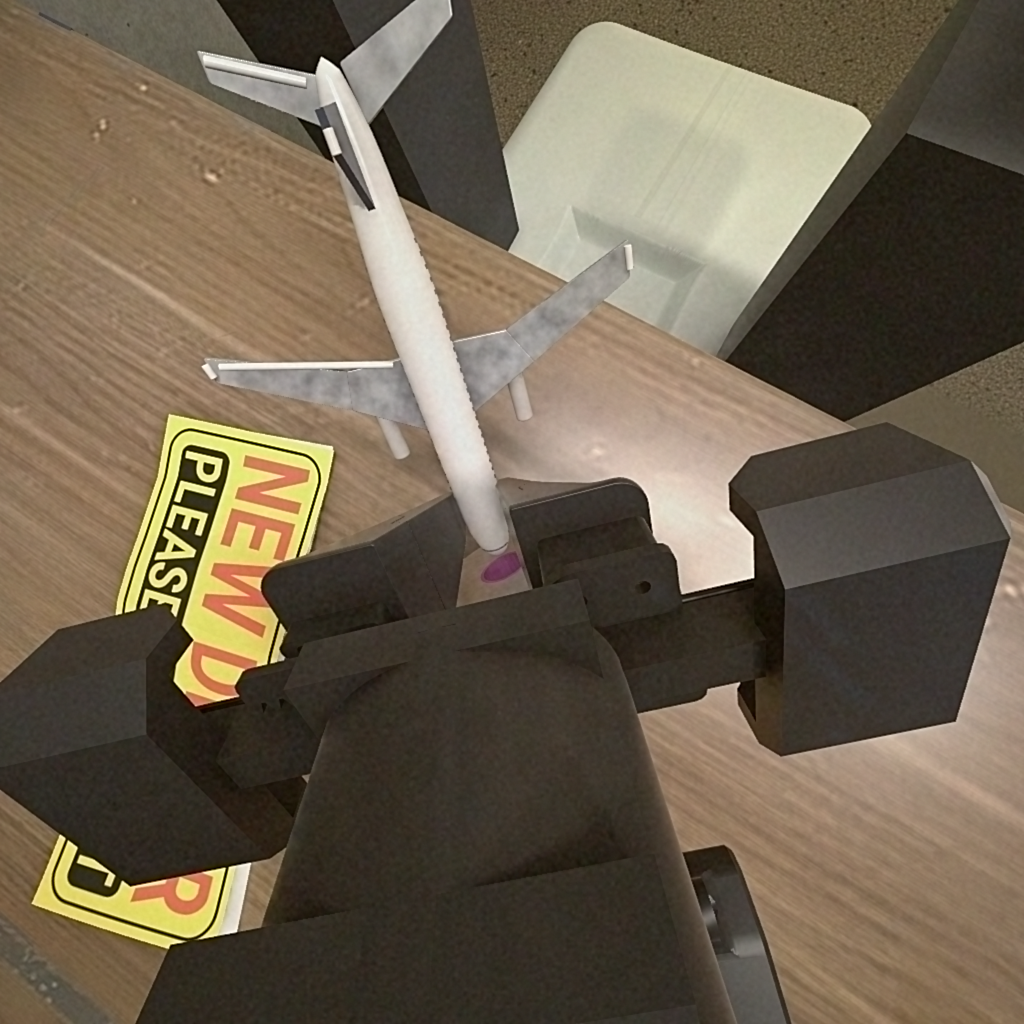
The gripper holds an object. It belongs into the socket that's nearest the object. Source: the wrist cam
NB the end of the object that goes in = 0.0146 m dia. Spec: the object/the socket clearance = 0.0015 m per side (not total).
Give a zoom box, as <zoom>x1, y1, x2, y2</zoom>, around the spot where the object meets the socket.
<zoom>380, 470, 540, 630</zoom>
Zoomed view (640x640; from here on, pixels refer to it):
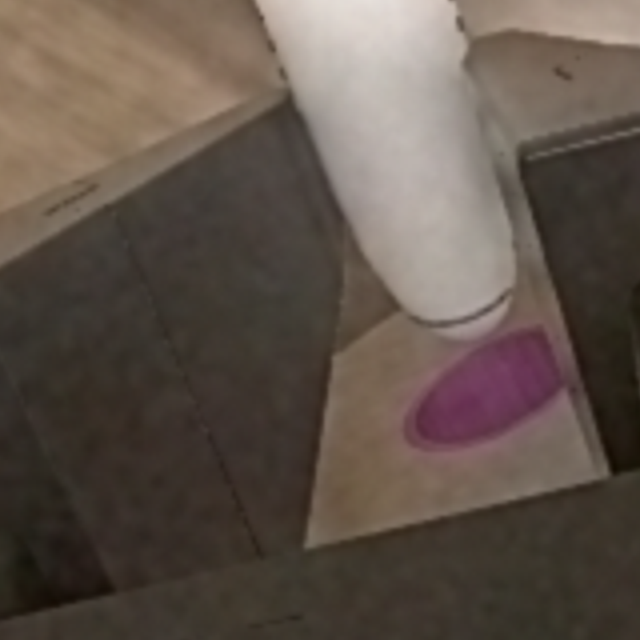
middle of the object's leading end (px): [475, 331]
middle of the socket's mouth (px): [498, 384]
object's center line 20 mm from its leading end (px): [415, 169]
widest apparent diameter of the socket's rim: 187 px
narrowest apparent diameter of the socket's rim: 78 px
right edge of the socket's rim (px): [581, 339]
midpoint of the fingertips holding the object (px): [415, 94]
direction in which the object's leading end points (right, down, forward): [0.25, 0.77, 0.58]
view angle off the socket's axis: 65.4 degrees
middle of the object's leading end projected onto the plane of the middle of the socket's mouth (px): [493, 365]
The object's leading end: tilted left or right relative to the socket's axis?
left
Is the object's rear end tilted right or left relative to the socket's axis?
right
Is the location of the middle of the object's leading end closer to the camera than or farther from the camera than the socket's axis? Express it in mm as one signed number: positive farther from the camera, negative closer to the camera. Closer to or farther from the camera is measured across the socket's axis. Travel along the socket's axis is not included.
4.4
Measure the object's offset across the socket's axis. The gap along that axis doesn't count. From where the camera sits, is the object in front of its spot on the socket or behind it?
behind
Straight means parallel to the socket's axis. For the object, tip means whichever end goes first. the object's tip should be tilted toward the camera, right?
yes
